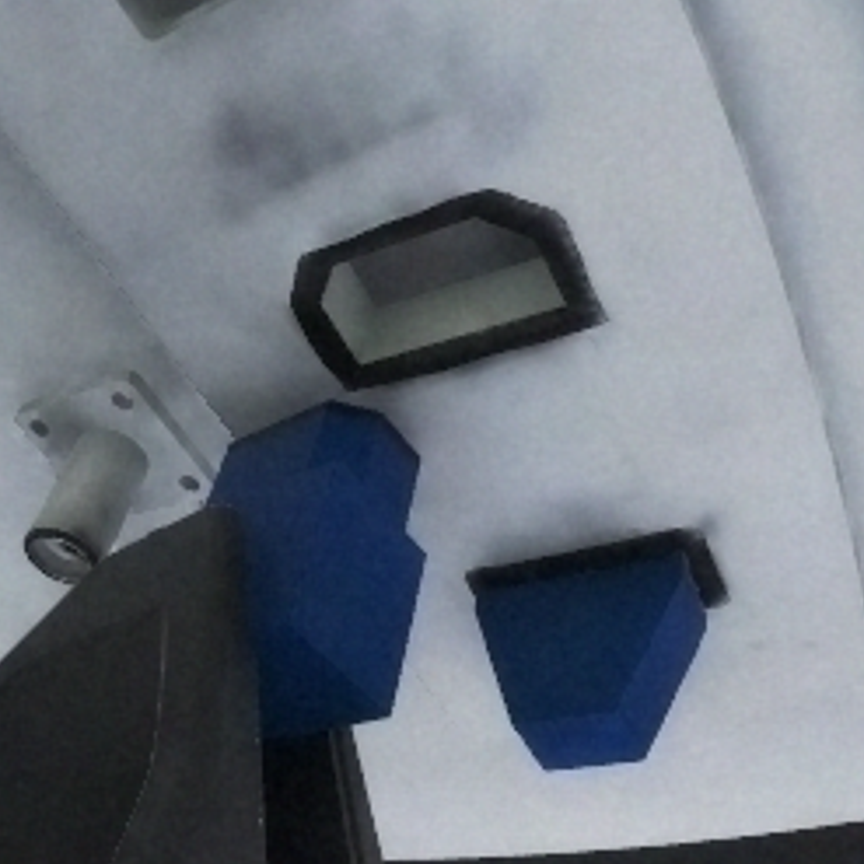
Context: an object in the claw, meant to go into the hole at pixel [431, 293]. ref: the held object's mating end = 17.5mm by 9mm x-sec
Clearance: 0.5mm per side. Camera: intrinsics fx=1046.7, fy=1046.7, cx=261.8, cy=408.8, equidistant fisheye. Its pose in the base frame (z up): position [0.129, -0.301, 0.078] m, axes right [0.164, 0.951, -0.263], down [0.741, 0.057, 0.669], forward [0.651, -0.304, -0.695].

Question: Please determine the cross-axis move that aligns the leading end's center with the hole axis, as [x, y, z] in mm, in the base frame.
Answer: [-16.0, 11.2, 0.0]
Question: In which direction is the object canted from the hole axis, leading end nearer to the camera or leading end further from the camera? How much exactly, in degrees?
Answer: 0°
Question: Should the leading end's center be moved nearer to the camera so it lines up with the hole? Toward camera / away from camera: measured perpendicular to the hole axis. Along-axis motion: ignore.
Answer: Yes
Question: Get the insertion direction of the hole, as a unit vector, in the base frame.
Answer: [0.00, 0.00, -1.00]
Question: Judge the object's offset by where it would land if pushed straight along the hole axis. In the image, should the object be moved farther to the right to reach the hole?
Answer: Yes
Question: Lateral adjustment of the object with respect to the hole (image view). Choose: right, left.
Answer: Right
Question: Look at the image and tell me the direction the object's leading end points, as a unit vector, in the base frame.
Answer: [0.00, 0.00, -1.00]
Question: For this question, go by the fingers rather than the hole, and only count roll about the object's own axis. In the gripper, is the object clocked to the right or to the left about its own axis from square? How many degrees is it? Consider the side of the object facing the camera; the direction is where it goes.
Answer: Left, 10°
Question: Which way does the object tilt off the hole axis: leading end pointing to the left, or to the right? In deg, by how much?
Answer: 0°
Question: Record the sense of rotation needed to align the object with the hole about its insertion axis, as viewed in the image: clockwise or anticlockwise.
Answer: clockwise
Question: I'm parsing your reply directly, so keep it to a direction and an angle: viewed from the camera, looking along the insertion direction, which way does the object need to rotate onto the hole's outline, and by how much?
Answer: clockwise 8°
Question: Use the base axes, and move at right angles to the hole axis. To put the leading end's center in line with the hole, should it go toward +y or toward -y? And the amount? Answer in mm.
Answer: +y, 11 mm
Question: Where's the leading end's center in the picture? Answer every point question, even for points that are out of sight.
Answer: (310, 456)
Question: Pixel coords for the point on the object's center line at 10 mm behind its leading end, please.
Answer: (281, 543)
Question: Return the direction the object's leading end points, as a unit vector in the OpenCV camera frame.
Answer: [0.26, -0.67, 0.70]
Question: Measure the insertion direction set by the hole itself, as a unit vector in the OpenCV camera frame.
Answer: [0.26, -0.67, 0.70]
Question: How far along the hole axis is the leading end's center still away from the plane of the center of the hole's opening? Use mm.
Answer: 2 mm
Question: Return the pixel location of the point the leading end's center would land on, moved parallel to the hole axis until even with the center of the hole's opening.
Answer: (316, 437)
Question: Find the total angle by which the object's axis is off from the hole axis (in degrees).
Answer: 0°
